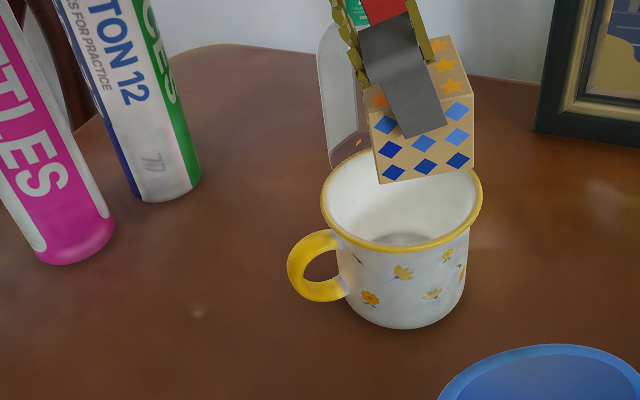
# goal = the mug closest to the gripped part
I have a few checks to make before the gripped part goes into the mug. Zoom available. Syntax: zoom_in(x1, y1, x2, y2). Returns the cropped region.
zoom_in(250, 0, 610, 360)
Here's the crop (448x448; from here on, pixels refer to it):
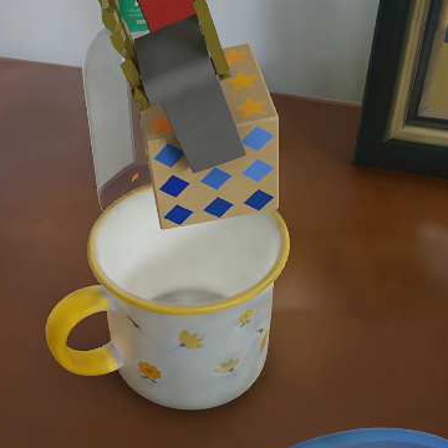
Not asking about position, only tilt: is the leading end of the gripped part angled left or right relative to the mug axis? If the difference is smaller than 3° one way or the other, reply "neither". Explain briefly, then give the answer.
Leading end at (208, 180)
10 mm back along its center line: (207, 166)
If it were straight, that would be at (208, 164)
The difference has a component of 1.4 px left
At about 2.09 px/mm, that's 1.4 / 2.09 = 0.7 mm
Its tail end leans asin(0.7 / 10) = 4° that way, so its leading end points right
So: Right
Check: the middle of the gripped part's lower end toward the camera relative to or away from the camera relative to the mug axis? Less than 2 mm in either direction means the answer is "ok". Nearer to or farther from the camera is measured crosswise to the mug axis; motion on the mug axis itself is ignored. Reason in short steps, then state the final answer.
Leading end at (208, 180), mug at (186, 237)
Gap along the axis ≈ 30.4 mm
Pushed straight in, it lands at (209, 227)
Its miss has a component of 9.2 px away from the camera
Scale that way ≈ 1.27 px/mm
Offset = 9.2 / 1.27 = 7.2 mm
So: Away
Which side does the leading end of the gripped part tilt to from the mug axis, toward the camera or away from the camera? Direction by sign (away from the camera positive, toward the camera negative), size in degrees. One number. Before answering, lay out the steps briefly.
If it were straight, the gripped part would be seen about 53° from end-on
It's seen about 46° from end-on
Its tail end leans 53 - 46 = 7° toward the camera, so its leading end points away from the camera
So: 7
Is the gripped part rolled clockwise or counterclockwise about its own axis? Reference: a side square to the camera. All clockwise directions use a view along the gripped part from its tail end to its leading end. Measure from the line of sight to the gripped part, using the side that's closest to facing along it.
Counterclockwise
